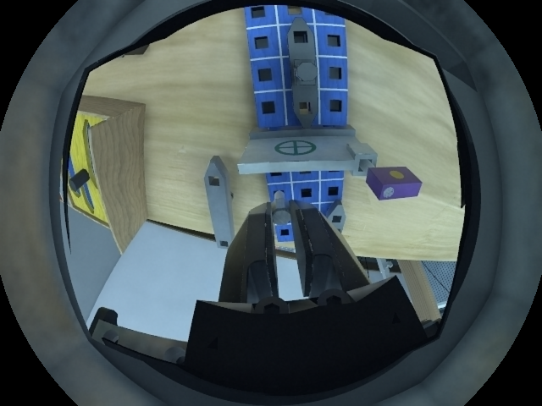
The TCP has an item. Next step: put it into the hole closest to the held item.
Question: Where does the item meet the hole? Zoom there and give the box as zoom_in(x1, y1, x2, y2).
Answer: zoom_in(230, 130, 330, 230)
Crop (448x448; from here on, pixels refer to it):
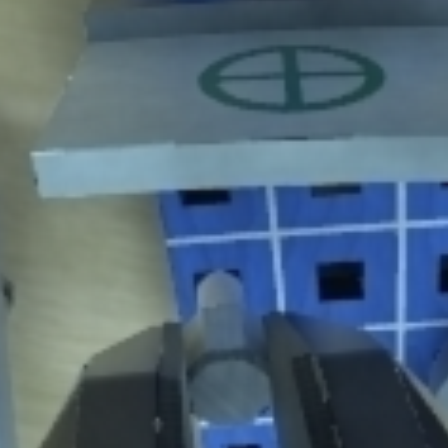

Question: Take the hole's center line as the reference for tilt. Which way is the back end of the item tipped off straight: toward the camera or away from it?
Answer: The back end is tipped toward the camera.

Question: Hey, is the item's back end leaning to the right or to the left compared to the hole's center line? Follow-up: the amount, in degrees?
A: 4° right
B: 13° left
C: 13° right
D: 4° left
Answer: A

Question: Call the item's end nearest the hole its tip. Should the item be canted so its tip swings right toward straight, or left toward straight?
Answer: Right

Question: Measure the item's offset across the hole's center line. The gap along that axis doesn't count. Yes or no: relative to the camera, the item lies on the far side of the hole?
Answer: Yes
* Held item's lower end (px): (219, 283)
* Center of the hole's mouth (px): (203, 183)
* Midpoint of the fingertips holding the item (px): (223, 334)
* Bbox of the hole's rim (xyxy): [176, 160, 229, 205]
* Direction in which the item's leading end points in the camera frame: [-0.01, -0.51, 0.86]
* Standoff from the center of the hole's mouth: 27.1 mm
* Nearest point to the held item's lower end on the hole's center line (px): (192, 273)
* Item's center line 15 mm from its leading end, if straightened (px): (214, 350)
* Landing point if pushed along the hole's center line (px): (225, 191)
